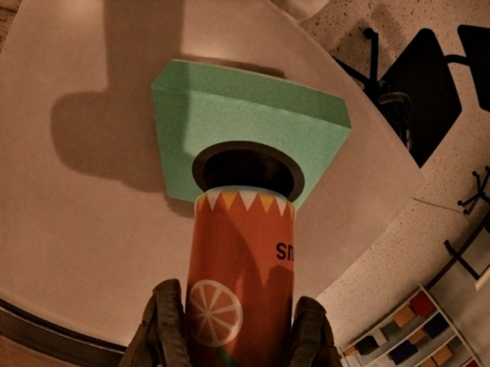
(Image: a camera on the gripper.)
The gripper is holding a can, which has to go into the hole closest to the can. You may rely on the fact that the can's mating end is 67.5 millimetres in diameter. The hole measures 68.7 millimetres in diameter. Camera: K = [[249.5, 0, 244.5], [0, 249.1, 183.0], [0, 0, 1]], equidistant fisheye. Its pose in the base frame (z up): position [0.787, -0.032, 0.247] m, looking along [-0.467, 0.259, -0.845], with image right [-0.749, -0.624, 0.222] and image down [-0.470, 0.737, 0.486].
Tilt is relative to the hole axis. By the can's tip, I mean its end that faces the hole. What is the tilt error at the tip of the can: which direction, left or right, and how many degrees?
Left, 5.8°

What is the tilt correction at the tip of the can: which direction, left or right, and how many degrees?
Right, 5.8°

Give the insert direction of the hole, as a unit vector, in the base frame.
[0.00, -0.53, -0.85]

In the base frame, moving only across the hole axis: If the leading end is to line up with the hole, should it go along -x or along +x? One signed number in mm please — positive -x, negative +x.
2

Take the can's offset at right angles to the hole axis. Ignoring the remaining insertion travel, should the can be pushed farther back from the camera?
Yes.

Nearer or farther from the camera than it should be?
nearer

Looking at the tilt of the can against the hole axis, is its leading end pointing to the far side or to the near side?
Near side

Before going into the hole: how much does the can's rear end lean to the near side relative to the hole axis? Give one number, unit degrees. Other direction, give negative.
-14.6

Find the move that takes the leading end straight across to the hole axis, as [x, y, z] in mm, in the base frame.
[-2.4, 3.9, -2.5]
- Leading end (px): (245, 198)
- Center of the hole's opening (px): (247, 181)
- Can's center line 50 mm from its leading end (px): (240, 273)
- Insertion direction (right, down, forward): [0.14, -0.80, 0.58]
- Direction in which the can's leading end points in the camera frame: [0.06, -0.93, 0.35]
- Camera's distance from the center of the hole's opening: 18.4 cm
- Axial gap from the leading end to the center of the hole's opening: 18 mm
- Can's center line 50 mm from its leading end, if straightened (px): (233, 269)
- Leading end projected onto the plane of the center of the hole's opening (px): (249, 177)
